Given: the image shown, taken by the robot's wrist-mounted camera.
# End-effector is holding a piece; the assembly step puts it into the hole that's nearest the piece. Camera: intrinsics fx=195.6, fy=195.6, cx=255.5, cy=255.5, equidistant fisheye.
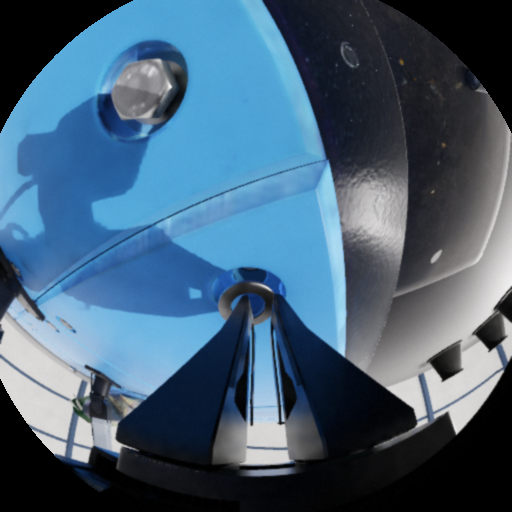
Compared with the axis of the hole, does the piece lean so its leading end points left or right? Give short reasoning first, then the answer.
Leading end at [247, 303]
10 mm back along its center line: [249, 317]
If it were straight, that would be at [246, 320]
The difference has a component of 3.1 px right
At about 2.08 px/mm, that's 3.1 / 2.08 = 1.5 mm
Its back end leans asin(1.5 / 10) = 9° that way, so its leading end points left
=> left
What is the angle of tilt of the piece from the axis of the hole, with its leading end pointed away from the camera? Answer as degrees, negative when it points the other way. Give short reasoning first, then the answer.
If it were straight, the piece would be seen about 53° from end-on
It's seen about 40° from end-on
Its back end leans 53 - 40 = 13° closer to the camera, so its leading end points farther from the camera
=> 13
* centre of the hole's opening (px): [248, 294]
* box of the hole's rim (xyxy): [211, 267, 285, 315]
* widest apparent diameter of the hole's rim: 74 px
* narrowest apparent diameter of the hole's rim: 47 px
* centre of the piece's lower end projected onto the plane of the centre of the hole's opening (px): [247, 294]
